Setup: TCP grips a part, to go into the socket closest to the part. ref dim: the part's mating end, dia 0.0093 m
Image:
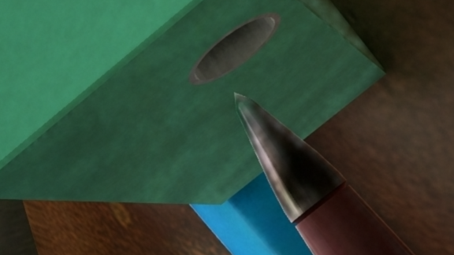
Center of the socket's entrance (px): (235, 49)
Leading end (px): (234, 92)
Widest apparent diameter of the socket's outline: 98 px
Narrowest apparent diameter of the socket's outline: 30 px
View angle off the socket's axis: 72°
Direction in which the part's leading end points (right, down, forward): [-0.61, -0.79, 0.07]
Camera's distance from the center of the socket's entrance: 13.1 cm
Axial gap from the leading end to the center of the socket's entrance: 5.7 mm
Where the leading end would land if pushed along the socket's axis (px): (206, 55)
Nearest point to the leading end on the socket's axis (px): (261, 84)
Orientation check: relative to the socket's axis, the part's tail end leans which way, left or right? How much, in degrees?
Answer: 1° right
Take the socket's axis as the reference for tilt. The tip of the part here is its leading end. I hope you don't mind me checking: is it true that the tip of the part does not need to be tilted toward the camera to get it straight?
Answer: Yes
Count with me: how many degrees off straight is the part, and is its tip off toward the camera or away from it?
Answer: 7 degrees, toward the camera.
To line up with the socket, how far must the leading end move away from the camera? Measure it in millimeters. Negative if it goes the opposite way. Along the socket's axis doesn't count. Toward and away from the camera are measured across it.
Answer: 4.7
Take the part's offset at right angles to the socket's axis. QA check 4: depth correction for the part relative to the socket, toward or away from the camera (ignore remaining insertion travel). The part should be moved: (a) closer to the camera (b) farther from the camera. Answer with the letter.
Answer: b
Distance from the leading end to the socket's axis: 5.7 mm
